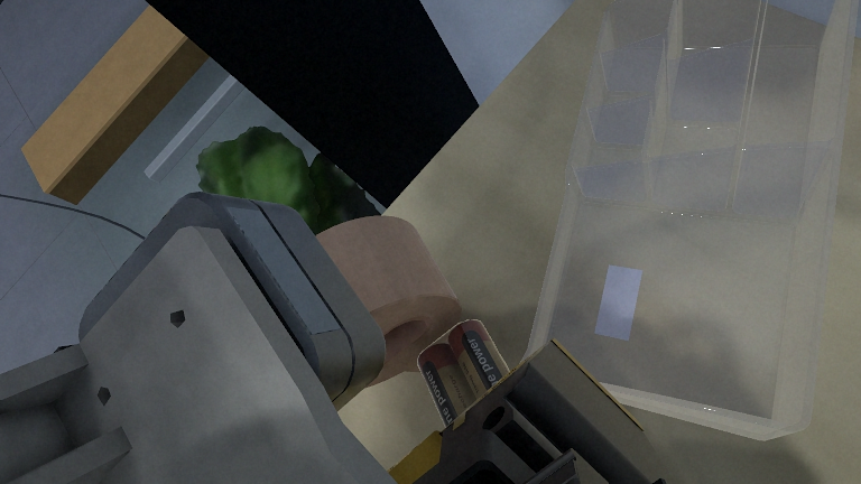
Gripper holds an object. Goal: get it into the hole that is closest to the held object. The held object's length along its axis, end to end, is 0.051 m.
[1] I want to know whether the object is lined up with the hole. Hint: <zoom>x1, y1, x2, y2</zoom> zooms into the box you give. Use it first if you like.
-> <zoom>290, 160, 590, 460</zoom>
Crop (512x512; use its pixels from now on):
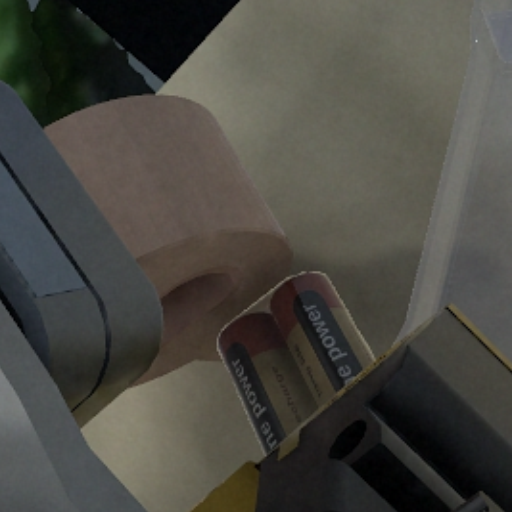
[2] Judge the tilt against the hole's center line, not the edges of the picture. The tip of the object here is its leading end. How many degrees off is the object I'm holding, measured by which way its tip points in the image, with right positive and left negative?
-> 2.8°
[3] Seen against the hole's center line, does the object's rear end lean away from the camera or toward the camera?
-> Toward
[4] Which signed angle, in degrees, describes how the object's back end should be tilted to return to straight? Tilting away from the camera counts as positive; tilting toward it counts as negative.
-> +11.5°
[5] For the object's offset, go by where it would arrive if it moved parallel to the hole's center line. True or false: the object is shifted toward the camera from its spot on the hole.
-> False
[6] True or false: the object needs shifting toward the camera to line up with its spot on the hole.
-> True
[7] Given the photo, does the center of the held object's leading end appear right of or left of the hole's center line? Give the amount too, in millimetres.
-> Right, 21 mm
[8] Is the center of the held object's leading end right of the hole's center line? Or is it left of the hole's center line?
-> Right
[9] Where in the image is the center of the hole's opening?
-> [164, 320]
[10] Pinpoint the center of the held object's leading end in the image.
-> [270, 307]
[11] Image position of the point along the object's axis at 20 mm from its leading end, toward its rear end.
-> [309, 384]
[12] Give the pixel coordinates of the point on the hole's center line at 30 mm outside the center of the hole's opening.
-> [230, 453]
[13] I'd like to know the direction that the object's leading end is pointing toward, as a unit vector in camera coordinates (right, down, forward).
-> [-0.37, -0.65, 0.66]
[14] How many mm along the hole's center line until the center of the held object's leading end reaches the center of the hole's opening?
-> 5 mm
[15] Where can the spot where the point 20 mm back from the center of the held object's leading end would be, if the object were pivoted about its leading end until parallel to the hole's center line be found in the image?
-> [316, 388]
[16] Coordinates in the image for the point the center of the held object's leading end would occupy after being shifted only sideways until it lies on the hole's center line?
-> [174, 339]
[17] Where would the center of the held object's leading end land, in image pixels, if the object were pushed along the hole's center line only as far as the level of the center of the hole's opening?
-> [260, 289]
